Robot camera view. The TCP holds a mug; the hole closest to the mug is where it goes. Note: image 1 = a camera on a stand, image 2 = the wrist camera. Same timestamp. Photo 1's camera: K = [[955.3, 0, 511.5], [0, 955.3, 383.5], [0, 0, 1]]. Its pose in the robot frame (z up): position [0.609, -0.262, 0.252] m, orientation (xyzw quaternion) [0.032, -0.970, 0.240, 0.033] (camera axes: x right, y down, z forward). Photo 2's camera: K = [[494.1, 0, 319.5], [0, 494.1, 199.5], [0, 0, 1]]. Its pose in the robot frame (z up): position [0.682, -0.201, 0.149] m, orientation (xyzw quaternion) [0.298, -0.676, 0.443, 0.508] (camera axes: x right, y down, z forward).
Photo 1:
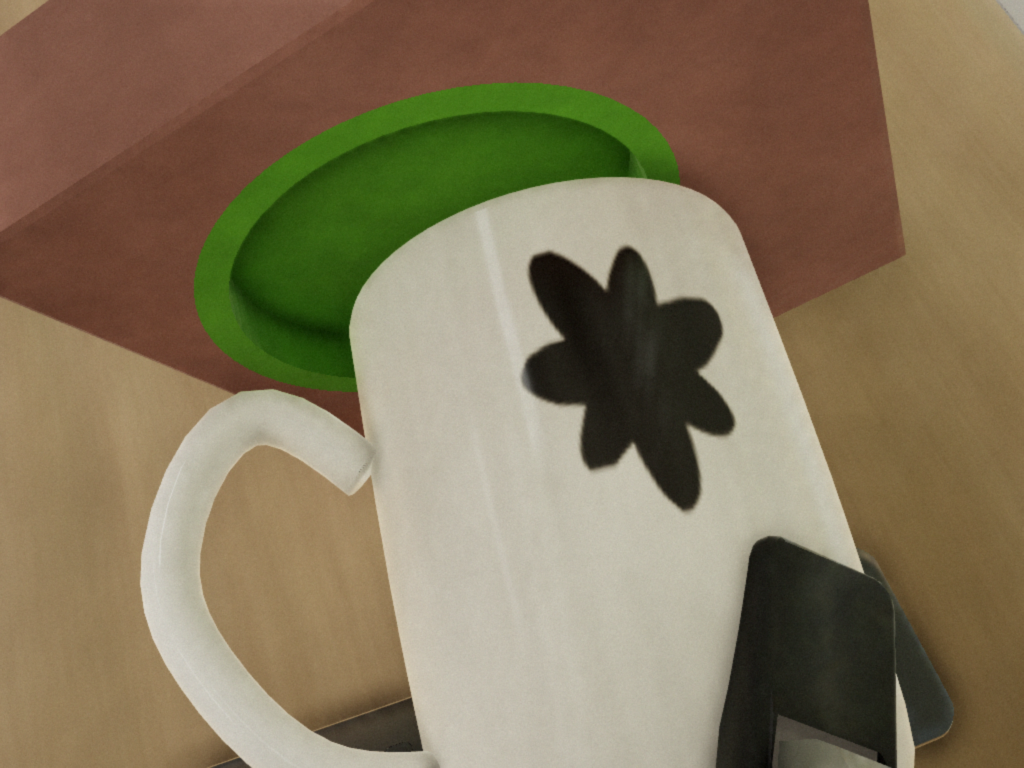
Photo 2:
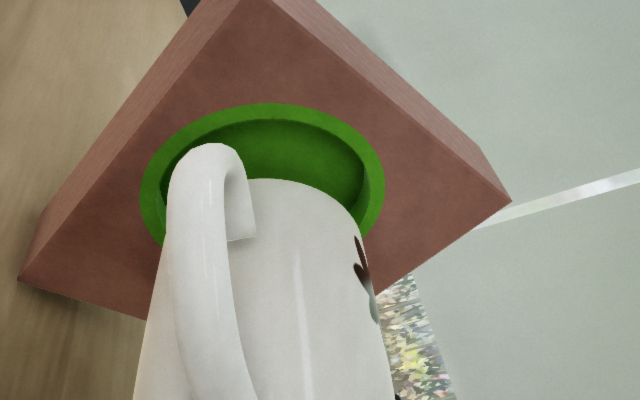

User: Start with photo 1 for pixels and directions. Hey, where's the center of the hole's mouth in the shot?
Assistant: (448, 267)
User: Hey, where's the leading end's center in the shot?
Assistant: (546, 299)
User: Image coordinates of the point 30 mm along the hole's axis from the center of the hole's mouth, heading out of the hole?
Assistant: (498, 420)
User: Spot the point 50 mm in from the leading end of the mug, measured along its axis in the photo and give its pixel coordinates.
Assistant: (617, 568)
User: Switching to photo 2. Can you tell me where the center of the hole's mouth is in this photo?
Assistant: (267, 206)
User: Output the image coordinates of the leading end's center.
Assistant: (265, 253)
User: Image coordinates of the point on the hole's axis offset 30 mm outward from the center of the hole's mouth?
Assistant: (274, 275)
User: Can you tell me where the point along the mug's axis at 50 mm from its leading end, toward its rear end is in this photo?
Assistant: (266, 380)
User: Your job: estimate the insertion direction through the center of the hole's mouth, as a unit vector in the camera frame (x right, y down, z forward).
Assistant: [-0.15, -0.69, 0.71]
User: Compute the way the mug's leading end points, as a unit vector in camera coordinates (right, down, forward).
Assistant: [-0.09, -0.64, 0.76]
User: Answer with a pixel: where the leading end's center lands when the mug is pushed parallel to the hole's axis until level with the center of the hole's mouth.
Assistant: (263, 241)
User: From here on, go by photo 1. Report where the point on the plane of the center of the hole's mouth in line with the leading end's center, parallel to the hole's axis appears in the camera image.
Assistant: (536, 273)
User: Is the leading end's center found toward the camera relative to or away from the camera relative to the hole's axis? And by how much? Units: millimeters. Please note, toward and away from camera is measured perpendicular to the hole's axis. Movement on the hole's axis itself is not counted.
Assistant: Away, 11.3 mm
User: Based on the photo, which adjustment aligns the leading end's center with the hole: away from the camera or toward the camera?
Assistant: Toward
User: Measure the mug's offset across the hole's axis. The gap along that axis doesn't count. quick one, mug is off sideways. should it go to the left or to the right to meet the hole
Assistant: to the left
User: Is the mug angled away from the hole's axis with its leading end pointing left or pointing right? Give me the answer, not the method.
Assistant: Right
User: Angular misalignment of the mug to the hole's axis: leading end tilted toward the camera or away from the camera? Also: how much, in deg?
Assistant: Toward, 0.8°
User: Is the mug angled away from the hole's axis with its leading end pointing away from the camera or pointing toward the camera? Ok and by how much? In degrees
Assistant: Toward, 0.8°
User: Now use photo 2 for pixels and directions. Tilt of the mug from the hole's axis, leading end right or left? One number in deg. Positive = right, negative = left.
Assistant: 3.2
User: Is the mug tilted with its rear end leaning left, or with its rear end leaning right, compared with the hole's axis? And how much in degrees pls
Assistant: Left, 3.2°
